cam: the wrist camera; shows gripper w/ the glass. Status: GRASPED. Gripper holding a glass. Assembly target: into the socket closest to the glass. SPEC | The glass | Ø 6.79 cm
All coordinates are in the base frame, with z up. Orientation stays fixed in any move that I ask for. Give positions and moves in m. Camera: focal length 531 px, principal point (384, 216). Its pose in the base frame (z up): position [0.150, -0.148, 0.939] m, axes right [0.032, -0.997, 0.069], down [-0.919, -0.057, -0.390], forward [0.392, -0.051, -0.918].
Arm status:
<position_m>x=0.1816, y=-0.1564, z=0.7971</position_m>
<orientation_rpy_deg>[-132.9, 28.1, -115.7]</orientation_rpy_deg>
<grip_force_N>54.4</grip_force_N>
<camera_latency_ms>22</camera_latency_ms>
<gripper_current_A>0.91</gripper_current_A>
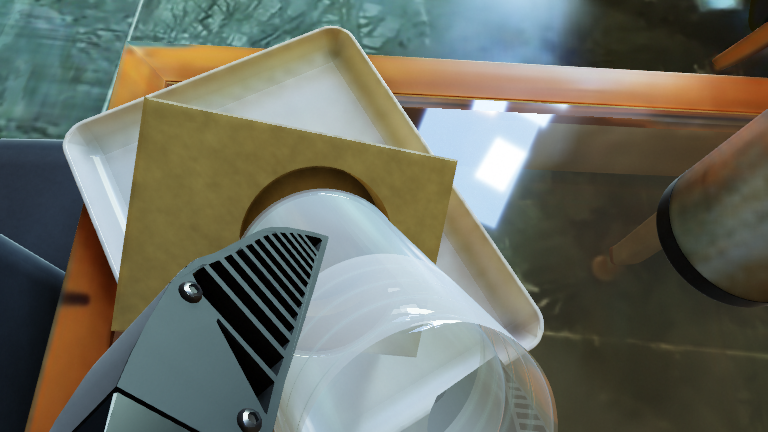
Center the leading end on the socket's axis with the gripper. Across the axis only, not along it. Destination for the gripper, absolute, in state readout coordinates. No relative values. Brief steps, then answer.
Now at x=0.1816, y=-0.1564, z=0.7971
Move by x=0.0054, y=-0.0028, z=0.0026
x: 0.1816 + 0.0054 = 0.1870
y: -0.1564 - 0.0028 = -0.1592
z: 0.7971 + 0.0026 = 0.7997
Final answer: x=0.1870, y=-0.1592, z=0.7997
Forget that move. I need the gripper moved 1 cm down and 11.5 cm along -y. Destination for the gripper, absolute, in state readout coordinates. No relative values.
x=0.1816, y=-0.2714, z=0.7871
